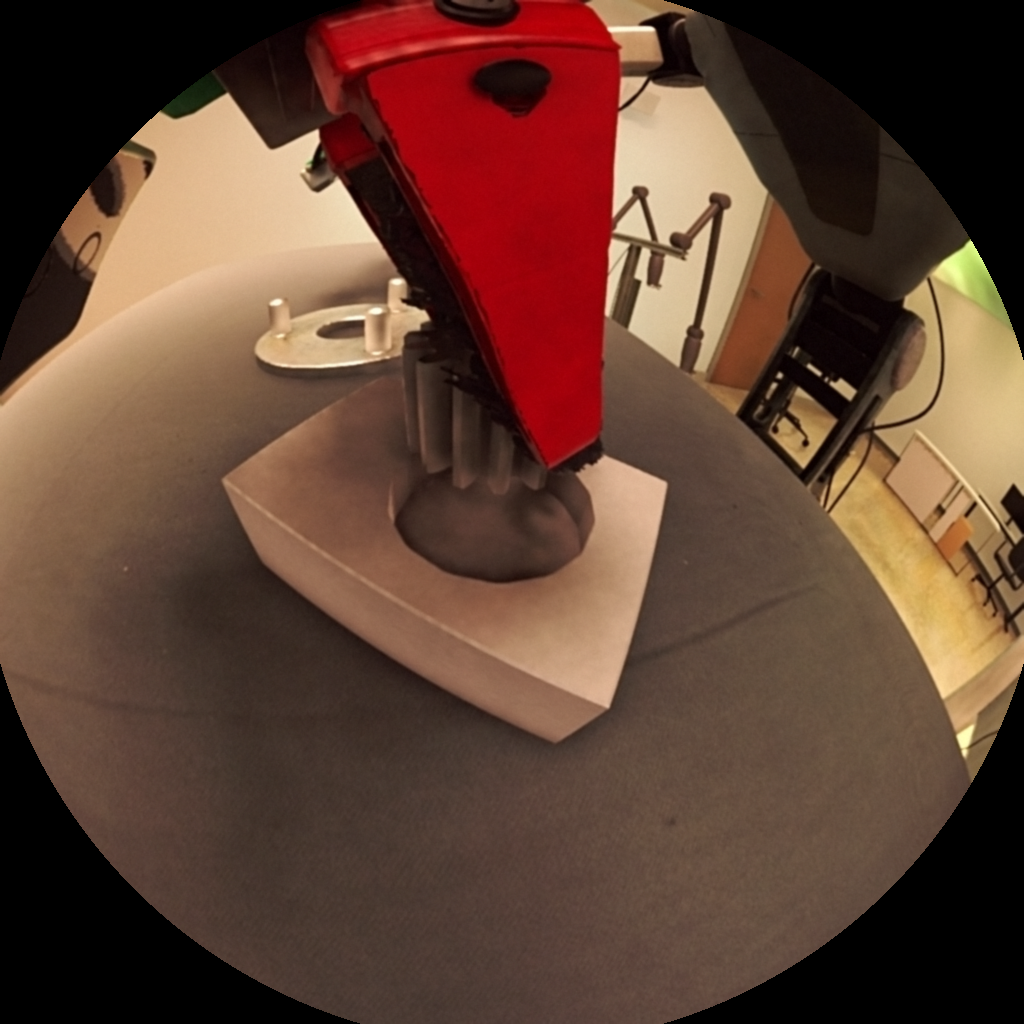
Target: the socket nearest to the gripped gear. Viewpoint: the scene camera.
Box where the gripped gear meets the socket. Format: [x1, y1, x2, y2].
[380, 310, 760, 690]
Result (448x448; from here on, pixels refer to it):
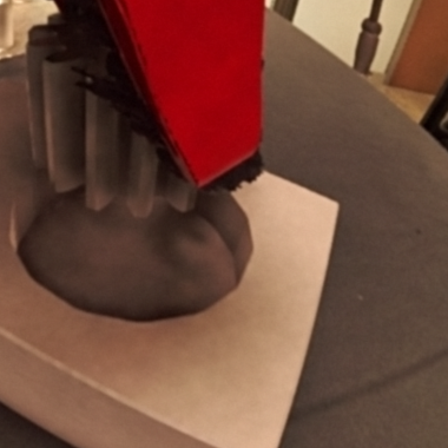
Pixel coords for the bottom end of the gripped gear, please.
(135, 147)
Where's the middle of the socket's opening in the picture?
(134, 217)
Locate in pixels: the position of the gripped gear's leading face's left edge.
(36, 138)
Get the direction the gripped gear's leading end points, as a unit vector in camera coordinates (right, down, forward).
[-0.10, 0.69, 0.72]
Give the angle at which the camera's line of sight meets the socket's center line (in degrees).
48
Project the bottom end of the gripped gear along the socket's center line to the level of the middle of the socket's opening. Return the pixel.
(134, 157)
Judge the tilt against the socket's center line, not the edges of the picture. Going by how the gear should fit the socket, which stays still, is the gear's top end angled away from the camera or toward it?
The top end is angled 2 degrees toward the camera.
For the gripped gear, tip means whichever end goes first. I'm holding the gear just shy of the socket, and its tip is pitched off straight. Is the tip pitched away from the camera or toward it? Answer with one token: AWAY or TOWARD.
AWAY
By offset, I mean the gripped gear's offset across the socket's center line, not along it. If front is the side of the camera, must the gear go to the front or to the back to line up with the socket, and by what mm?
To the front, 18.8 mm.
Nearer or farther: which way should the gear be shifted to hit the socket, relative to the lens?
Nearer
